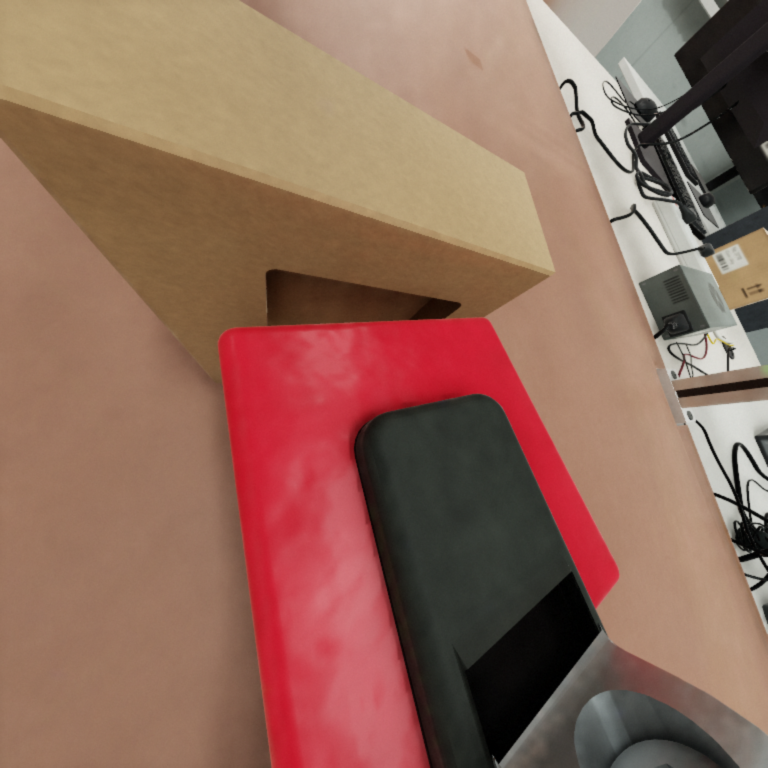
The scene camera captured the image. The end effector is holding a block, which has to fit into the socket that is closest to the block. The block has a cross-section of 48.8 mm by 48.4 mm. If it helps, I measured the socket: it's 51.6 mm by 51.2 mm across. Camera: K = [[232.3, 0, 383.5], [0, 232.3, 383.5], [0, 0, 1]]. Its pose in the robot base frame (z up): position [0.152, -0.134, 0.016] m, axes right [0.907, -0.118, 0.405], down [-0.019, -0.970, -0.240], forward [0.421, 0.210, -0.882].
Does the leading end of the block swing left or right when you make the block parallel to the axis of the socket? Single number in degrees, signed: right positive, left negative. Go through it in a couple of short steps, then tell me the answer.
Leading end at (353, 375)
10 mm back along its center line: (364, 413)
If it were straight, that would be at (357, 415)
The difference has a component of 7.7 px right
At about 4.16 px/mm, that's 7.7 / 4.16 = 1.9 mm
Its back end leans asin(1.9 / 10) = 11° that way, so its leading end points left
So: +11
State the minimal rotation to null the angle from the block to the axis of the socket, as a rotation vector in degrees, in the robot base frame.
[9, 0, -8]
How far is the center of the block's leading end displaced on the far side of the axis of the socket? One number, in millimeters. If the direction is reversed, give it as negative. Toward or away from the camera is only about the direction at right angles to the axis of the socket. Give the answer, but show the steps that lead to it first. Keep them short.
Leading end at (353, 375), socket at (352, 334)
Gap along the axis ≈ 18.7 mm
Pushed straight in, it lands at (347, 308)
Its miss has a component of 25.5 px to the near side
Scale that way ≈ 1.58 px/mm
Offset = 25.5 / 1.58 = 16.1 mm
So: -16.1
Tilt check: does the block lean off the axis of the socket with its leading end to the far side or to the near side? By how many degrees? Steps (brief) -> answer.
If it were straight, the block would be seen about 75° from end-on
It's seen about 70° from end-on
Its back end leans 75 - 70 = 5° to the near side, so its leading end points to the far side
So: 5 deg to the far side
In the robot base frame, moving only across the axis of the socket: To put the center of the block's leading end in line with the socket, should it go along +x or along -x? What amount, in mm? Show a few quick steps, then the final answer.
Move right ≈ 0.9 mm, along [0.95, 0.00, 0.32]
Move to the far side ≈ 16.1 mm, along [0.32, 0.00, -0.95]
x: 0.9 × 0.95 + 16.1 × 0.32 = 6.0 mm
So: 6.0 mm +x
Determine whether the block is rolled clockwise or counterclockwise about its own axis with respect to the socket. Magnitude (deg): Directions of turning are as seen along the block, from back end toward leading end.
1 deg counterclockwise
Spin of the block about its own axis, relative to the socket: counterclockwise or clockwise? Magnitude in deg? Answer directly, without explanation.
1 deg counterclockwise
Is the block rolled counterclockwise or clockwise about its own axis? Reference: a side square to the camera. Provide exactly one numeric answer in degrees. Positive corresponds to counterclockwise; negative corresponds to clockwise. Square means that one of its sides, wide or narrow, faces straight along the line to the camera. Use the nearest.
-21
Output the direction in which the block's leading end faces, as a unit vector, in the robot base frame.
[-0.15, 0.98, -0.15]
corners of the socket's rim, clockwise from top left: (264, 267), (464, 303), (387, 361), (268, 357)
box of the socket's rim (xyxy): [264, 267, 464, 361]
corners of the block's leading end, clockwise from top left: (213, 320), (489, 312), (395, 392), (254, 421)
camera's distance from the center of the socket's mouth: 8.1 cm
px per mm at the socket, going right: 3.0
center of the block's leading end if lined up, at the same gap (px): (357, 388)
